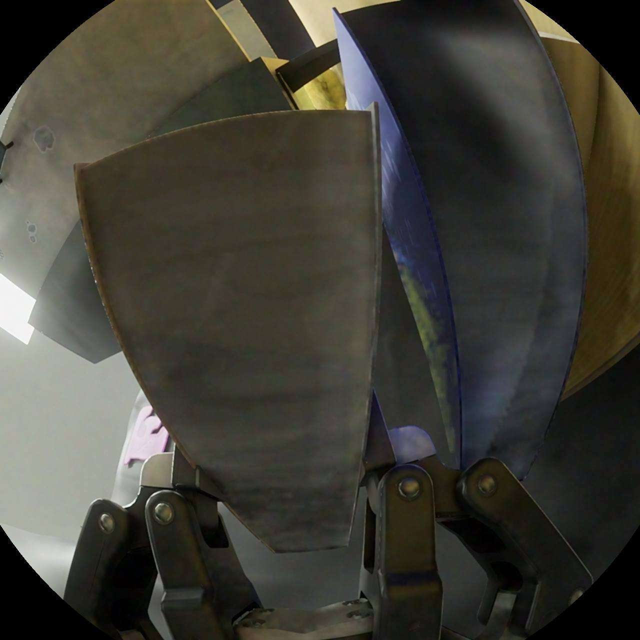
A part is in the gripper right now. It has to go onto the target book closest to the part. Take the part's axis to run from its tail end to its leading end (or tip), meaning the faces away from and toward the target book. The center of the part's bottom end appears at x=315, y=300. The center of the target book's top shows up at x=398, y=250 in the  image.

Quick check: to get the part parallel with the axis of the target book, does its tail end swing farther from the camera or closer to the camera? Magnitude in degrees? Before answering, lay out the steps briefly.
If it were straight, the part would be seen about 108° from end-on
It's seen about 86° from end-on
Its tail end leans 108 - 86 = 22° closer to the camera, so its leading end points farther from the camera
So: 22 degrees farther
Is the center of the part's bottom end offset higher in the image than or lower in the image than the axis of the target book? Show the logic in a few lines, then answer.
Leading end at x=315, y=300, target book at x=398, y=250
Gap along the axis ≈ 62.7 mm
Pushed straight on, it lands at x=405, y=272
Its miss has a component of 23.9 px down in the image
Scale that way ≈ 1.58 px/mm
Offset = 23.9 / 1.58 = 15.1 mm
So: Lower
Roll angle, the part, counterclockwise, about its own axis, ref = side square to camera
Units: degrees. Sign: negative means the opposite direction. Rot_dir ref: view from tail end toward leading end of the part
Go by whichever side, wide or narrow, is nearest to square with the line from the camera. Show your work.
Across its leading end, its midline runs from x=307, y=171 to x=321, y=391
Square to the camera, that would run from x=304, y=184 to x=326, y=416
So it's rolled about 24° clockwise
So: -24
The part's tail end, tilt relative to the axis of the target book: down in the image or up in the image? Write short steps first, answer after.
Leading end at x=315, y=300
30 mm back along its center line: x=271, y=305
If it were straight, that would be at x=277, y=313
The difference has a component of 9.9 px up in the image
At about 1.43 px/mm, that's 9.9 / 1.43 = 6.9 mm
Its tail end leans asin(6.9 / 30) = 13° that way, so its leading end points down in the image
So: Up
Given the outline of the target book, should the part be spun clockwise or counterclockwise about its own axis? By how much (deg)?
1 degree clockwise
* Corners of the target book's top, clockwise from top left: x=329, y=5, x=402, y=284, x=457, y=501, x=352, y=146
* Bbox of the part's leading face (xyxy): [299, 101, 378, 547]
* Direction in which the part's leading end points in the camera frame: [0.99, -0.10, 0.07]
